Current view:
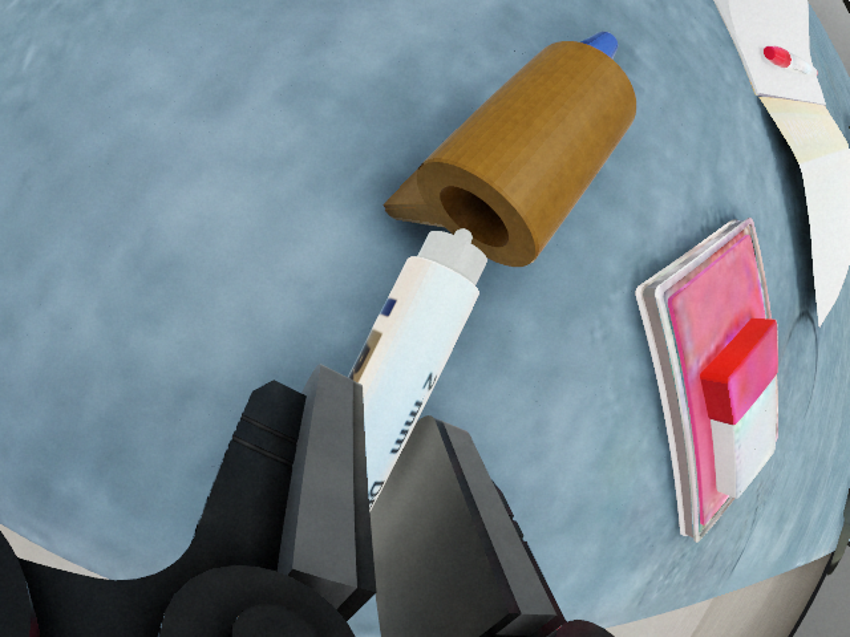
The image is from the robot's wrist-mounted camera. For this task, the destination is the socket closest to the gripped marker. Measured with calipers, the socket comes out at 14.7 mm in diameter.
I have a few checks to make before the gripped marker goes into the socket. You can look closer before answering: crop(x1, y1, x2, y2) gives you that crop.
crop(270, 110, 610, 450)
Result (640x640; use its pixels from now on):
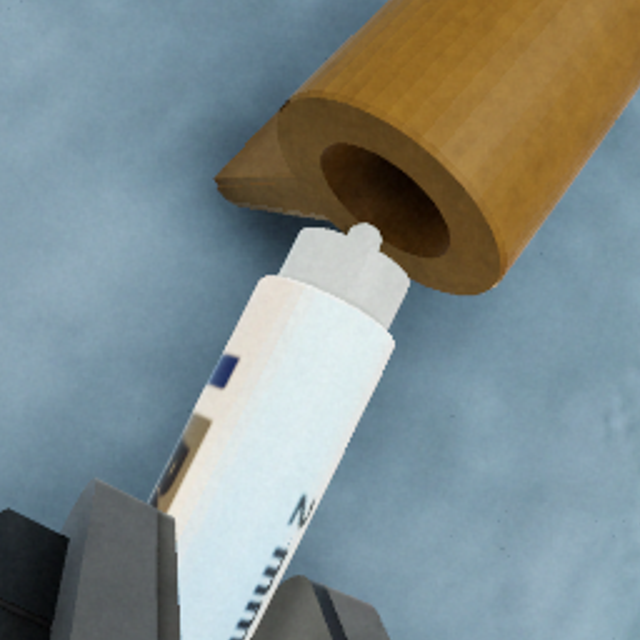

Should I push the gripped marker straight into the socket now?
Not yet. Tilt the gripped marker's tail end 13° to the left and 3° toward the viewer, pivoting on its leading end. Then push it straight in.
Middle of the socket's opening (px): (383, 202)
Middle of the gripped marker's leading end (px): (371, 225)
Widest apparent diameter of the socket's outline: 159 px
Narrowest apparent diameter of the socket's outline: 67 px
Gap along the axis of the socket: 2.6 mm
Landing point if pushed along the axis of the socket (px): (387, 206)
